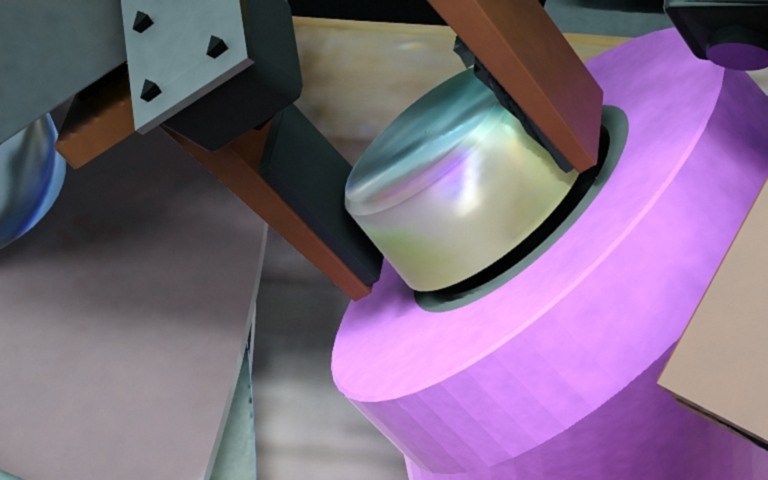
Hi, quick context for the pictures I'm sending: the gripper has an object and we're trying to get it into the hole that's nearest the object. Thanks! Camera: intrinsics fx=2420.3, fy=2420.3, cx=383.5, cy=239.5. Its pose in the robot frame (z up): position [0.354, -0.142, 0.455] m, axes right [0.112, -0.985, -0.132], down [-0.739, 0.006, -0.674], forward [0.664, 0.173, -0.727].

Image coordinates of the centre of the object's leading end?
(493, 211)

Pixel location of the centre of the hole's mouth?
(519, 207)

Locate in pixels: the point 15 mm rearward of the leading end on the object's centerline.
(450, 158)

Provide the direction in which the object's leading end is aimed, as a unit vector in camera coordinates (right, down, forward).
[0.61, 0.73, 0.31]

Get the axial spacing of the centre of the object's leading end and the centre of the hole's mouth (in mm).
3.5

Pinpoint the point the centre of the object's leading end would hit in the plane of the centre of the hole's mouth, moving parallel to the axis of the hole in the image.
(504, 223)

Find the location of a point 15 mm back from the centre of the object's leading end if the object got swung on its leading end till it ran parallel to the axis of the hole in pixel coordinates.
(446, 161)

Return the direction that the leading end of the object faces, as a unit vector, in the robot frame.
[-0.26, -0.55, -0.80]

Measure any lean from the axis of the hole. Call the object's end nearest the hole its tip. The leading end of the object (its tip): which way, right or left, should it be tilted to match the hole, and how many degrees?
Right, 4.0°

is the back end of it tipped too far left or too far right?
right

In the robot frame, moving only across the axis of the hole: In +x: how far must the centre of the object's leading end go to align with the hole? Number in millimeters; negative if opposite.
3.5

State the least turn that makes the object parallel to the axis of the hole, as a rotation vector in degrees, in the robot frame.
[-3, -1, 2]

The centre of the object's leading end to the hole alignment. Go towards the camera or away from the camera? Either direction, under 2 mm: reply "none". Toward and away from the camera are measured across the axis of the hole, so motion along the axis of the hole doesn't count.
none
